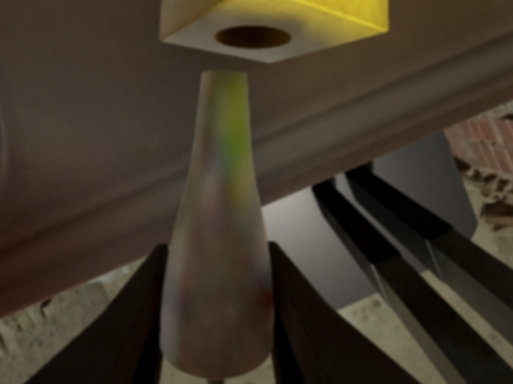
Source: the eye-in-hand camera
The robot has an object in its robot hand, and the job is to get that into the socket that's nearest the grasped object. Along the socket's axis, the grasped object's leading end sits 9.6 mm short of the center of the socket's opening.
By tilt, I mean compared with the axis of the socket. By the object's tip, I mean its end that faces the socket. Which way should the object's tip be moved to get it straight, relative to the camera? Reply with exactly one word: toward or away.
away
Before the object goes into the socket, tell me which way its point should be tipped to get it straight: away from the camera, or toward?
Away
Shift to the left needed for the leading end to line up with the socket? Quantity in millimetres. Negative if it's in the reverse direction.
-7.3
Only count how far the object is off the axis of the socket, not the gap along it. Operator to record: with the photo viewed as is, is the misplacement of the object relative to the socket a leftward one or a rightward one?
Leftward
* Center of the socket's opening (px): (252, 38)
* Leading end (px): (224, 72)
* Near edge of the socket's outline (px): (254, 25)
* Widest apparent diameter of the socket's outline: 77 px
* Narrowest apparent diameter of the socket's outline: 23 px
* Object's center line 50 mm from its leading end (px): (219, 262)
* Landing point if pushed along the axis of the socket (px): (225, 37)
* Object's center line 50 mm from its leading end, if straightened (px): (217, 269)
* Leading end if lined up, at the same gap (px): (251, 73)
